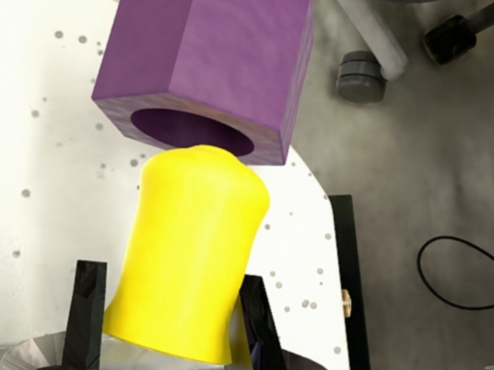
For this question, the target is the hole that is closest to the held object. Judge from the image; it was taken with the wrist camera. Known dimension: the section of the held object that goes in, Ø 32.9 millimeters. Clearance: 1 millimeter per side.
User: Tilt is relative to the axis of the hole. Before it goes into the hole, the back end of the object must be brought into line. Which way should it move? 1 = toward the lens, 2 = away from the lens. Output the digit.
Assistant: 1
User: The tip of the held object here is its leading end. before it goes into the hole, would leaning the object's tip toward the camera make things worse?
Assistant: yes
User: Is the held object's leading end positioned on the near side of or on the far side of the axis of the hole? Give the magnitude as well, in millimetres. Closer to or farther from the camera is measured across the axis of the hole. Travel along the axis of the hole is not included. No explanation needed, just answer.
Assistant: Near side, 14.3 mm
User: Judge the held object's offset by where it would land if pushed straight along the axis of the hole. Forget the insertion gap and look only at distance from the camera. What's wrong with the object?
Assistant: Too close to the camera.
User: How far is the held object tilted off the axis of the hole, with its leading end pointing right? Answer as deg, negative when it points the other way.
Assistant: 1
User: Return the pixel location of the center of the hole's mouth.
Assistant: (191, 134)
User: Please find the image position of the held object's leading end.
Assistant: (215, 149)
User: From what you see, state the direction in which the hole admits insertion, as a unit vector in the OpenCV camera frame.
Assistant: [0.25, -0.95, 0.18]
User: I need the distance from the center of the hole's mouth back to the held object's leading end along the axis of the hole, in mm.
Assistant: 6.6 mm
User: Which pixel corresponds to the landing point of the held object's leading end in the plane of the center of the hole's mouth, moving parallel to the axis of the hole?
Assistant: (221, 124)
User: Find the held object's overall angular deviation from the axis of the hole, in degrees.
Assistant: 4°
